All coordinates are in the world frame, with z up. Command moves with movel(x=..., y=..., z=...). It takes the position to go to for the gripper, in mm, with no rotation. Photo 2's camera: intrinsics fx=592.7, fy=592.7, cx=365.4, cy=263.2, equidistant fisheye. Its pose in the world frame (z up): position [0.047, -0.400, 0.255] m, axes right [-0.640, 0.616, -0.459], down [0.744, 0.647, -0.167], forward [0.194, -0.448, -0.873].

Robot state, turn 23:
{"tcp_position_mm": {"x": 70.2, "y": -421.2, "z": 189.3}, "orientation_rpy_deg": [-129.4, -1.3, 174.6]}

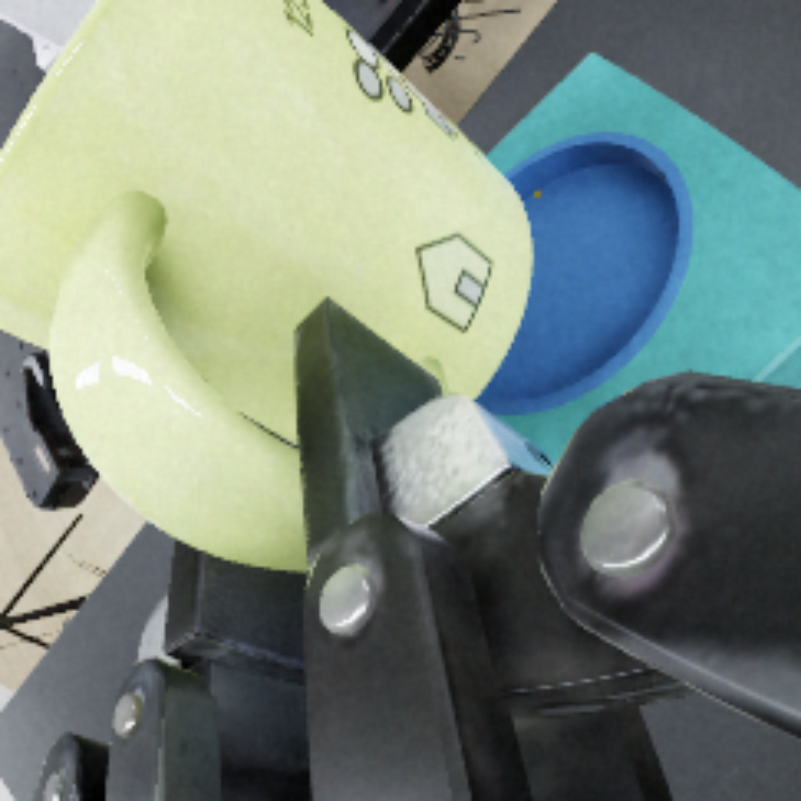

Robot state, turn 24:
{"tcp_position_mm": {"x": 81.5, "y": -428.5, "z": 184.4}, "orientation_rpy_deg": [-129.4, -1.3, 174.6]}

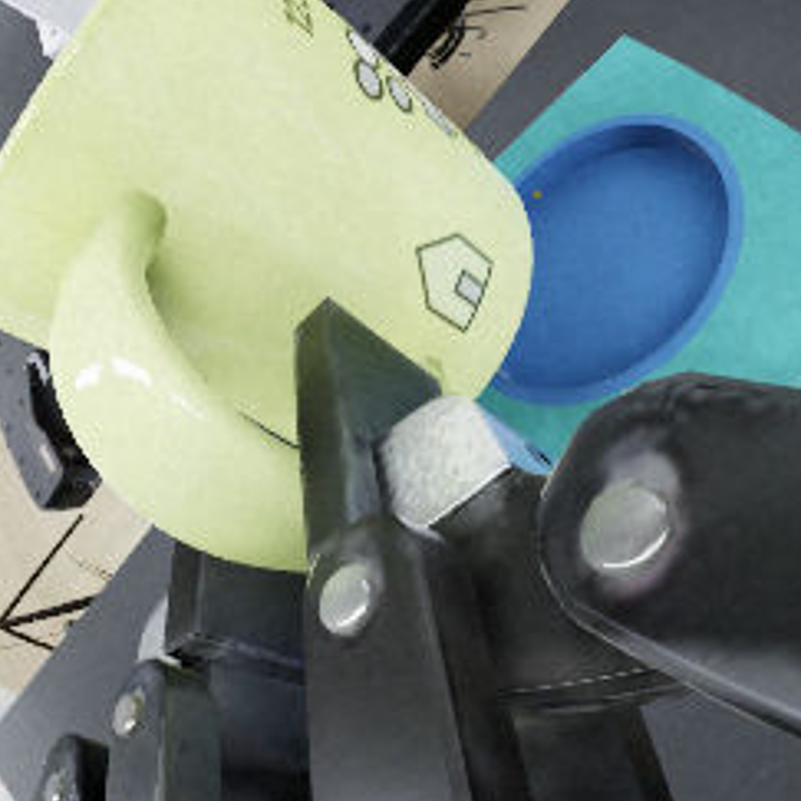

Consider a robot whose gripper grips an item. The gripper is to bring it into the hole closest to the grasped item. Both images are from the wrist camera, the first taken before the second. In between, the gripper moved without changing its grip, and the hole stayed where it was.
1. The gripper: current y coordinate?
-428.5
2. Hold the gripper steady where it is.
movel(x=81.5, y=-428.5, z=184.4)
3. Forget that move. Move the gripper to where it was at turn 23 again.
movel(x=70.2, y=-421.2, z=189.3)
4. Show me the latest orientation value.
[-129.4, -1.3, 174.6]
